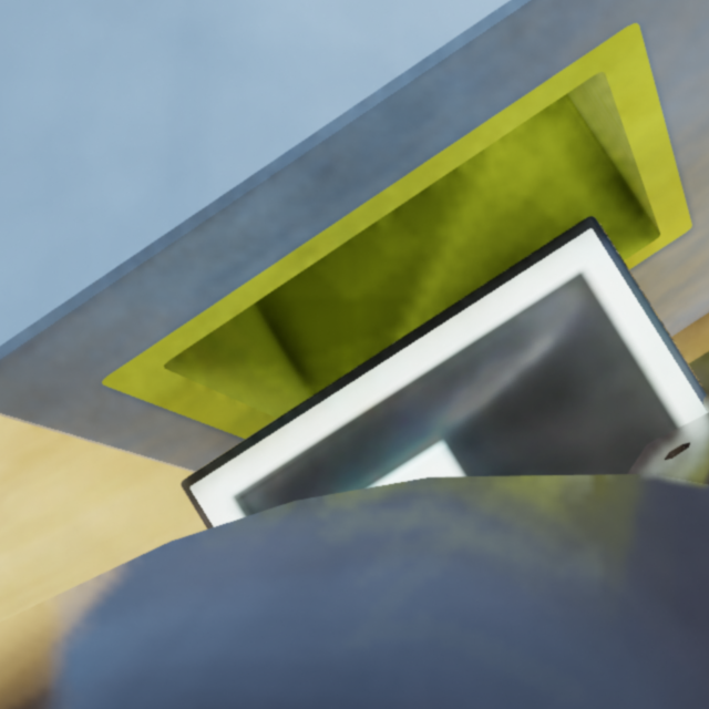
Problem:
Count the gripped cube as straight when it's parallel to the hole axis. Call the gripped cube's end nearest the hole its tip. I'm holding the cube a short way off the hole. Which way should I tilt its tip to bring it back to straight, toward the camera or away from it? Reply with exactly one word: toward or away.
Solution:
away

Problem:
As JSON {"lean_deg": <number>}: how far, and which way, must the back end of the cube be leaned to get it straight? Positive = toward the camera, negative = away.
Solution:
{"lean_deg": 8}

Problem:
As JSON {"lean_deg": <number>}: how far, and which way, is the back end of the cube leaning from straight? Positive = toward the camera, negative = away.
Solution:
{"lean_deg": -8}

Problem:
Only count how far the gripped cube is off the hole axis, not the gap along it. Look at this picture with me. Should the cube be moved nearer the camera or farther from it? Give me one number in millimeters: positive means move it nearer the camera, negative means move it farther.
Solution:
+3.9 mm

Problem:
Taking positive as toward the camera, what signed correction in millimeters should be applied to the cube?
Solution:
+3.9 mm

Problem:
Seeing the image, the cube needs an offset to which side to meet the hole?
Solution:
The right

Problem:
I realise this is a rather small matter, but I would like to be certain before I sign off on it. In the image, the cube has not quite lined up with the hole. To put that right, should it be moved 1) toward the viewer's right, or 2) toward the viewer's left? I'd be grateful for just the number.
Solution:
1
